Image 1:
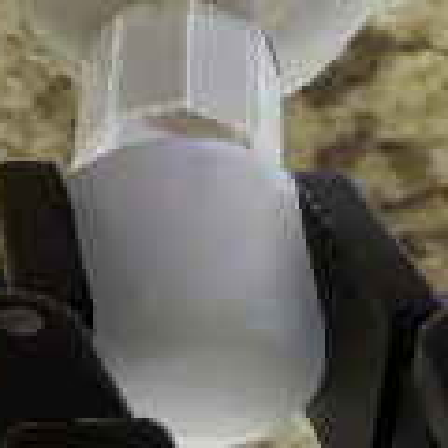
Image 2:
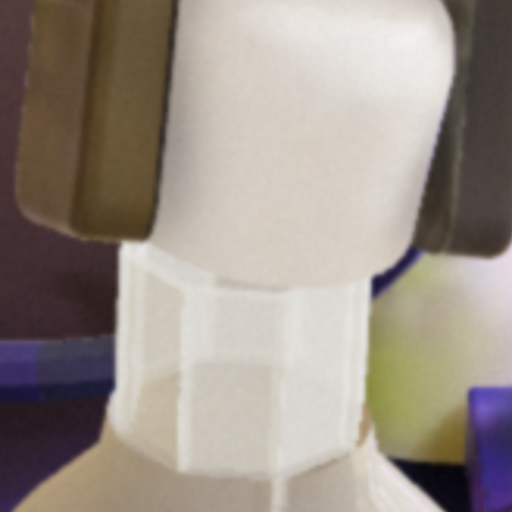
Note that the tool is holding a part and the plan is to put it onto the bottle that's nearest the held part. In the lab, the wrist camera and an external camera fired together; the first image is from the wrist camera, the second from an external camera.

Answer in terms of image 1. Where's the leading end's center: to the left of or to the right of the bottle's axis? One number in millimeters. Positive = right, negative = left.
-0.3
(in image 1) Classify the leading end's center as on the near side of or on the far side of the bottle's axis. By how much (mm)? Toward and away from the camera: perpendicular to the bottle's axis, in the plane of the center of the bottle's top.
far side, 1.9 mm
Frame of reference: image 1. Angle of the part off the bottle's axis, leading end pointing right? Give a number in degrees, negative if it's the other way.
-9
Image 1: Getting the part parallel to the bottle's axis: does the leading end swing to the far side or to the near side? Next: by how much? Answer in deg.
far side, 6 degrees
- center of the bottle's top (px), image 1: [175, 176]
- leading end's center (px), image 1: [170, 218]
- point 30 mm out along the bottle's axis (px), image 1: [162, 388]
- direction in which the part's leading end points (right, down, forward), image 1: [0.01, -0.73, 0.69]
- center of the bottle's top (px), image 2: [247, 238]
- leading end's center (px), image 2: [252, 199]
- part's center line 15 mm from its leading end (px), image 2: [290, 54]
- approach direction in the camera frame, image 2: [-0.05, 0.90, 0.44]
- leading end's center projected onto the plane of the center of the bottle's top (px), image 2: [251, 248]
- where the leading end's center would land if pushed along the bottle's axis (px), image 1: [172, 188]
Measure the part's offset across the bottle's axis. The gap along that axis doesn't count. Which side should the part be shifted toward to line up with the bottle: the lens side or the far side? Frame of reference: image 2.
the far side
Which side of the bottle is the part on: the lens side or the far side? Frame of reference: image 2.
the lens side
